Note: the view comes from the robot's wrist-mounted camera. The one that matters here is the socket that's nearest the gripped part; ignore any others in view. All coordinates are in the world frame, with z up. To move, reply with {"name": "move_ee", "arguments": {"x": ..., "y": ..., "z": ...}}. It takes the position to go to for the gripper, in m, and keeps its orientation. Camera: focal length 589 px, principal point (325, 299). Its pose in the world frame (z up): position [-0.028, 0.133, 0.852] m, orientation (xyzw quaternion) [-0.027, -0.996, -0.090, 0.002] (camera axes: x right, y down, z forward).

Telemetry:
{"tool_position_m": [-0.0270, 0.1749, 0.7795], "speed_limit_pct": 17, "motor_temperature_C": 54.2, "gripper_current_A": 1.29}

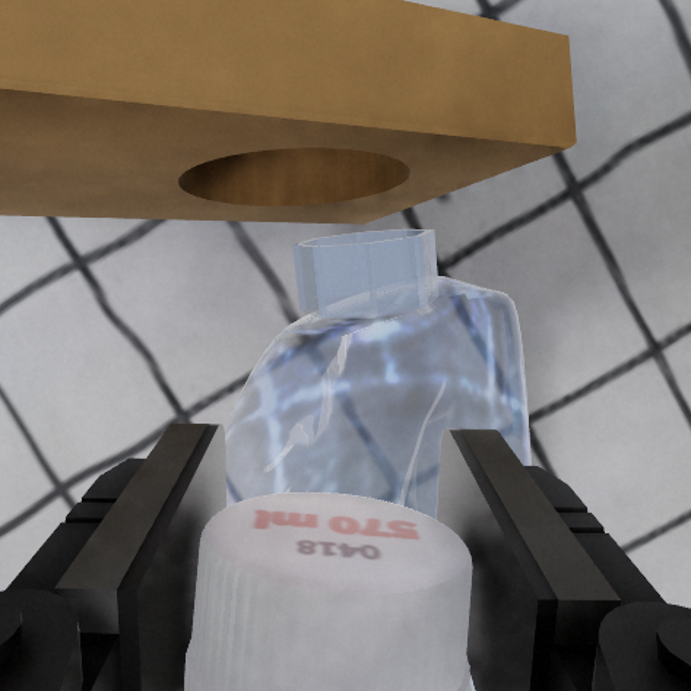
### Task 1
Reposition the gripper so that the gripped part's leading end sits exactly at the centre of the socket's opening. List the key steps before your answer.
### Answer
Now at [-0.0270, 0.1749, 0.7795]
Move by [0.0031, -0.0401, -0.0216]
x: -0.0270 + 0.0031 = -0.0239
y: 0.1749 - 0.0401 = 0.1348
z: 0.7795 - 0.0216 = 0.7579
=> {"name": "move_ee", "arguments": {"x": -0.0239, "y": 0.1348, "z": 0.7579}}
